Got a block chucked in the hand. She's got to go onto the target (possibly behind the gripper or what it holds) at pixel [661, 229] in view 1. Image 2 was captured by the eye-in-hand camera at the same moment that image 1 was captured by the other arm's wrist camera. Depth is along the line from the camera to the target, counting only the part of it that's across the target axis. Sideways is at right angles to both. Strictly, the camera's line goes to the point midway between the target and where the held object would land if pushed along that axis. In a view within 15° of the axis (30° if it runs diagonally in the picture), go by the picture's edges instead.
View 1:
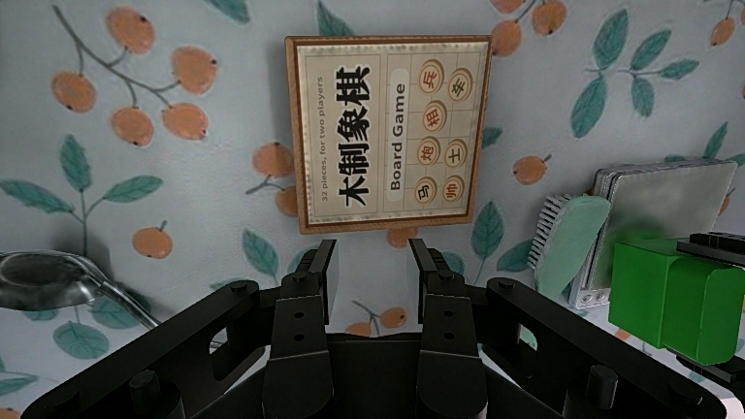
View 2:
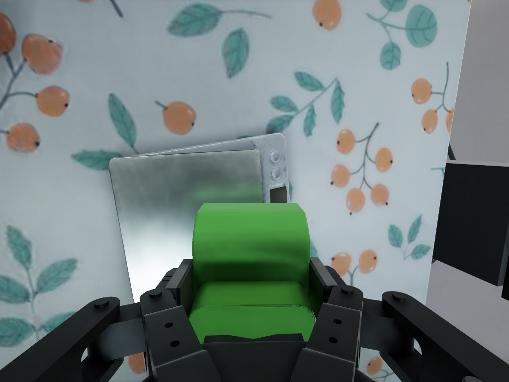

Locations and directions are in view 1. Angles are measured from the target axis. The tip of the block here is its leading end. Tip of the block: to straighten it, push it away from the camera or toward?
Toward

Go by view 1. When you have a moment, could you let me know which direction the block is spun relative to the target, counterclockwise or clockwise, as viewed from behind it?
Clockwise

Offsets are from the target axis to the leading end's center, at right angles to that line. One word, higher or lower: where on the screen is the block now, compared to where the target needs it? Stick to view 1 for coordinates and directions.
lower

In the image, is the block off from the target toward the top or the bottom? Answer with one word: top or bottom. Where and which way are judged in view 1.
bottom

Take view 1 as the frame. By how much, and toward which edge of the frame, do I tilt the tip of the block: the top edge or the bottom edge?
12° toward the top edge

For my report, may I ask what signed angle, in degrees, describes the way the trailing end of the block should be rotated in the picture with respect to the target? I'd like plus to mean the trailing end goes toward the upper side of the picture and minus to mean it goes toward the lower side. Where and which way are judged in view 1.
-12°
